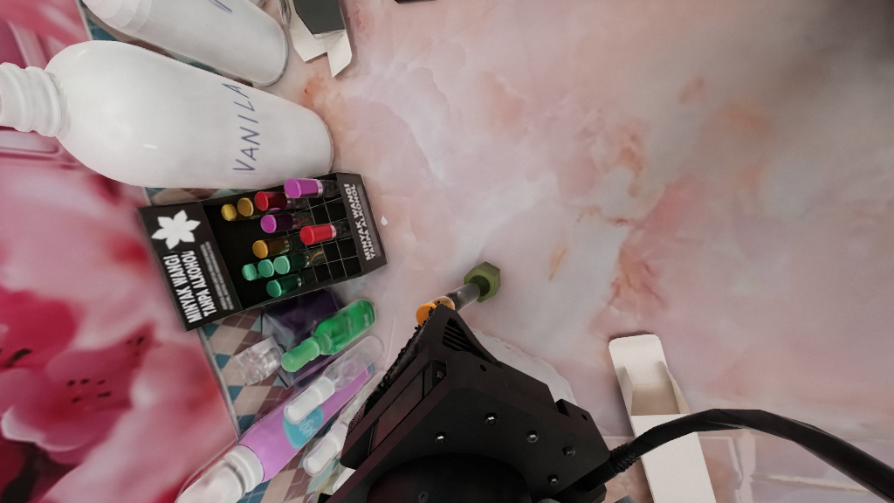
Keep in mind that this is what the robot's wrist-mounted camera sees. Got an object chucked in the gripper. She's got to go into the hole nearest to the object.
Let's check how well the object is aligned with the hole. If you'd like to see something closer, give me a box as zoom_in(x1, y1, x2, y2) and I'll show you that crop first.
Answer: zoom_in(420, 250, 520, 350)
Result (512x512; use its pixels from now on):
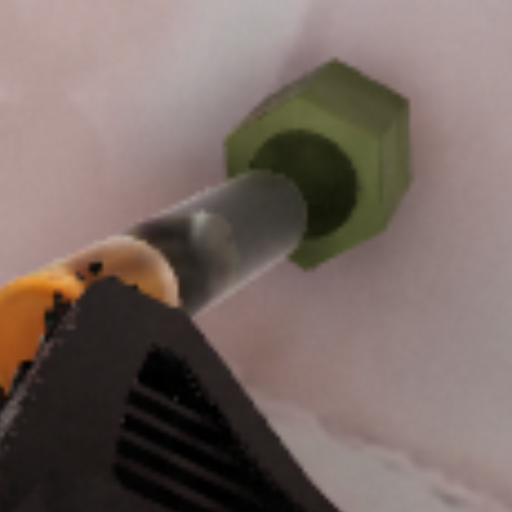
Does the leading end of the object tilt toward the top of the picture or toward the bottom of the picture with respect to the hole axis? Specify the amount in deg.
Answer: down, 7 deg
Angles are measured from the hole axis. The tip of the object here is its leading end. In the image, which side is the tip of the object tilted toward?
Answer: Right
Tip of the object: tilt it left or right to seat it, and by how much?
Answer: Left by 5°
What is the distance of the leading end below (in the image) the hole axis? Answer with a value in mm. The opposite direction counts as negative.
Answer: 4.8
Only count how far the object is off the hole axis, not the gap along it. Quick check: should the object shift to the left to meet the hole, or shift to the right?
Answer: It should shift to the right.
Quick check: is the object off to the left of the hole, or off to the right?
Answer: It's off to the left.
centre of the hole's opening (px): (302, 184)
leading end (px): (265, 213)
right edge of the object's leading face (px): (309, 219)
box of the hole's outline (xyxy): [247, 130, 357, 238]
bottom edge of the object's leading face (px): (263, 258)
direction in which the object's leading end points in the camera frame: [0.41, -0.06, 0.91]
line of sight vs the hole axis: 22 deg
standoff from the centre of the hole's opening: 4.0 mm
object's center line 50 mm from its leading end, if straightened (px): (178, 320)
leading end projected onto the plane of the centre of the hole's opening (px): (271, 206)
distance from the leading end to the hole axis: 7.3 mm
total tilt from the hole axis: 8 deg
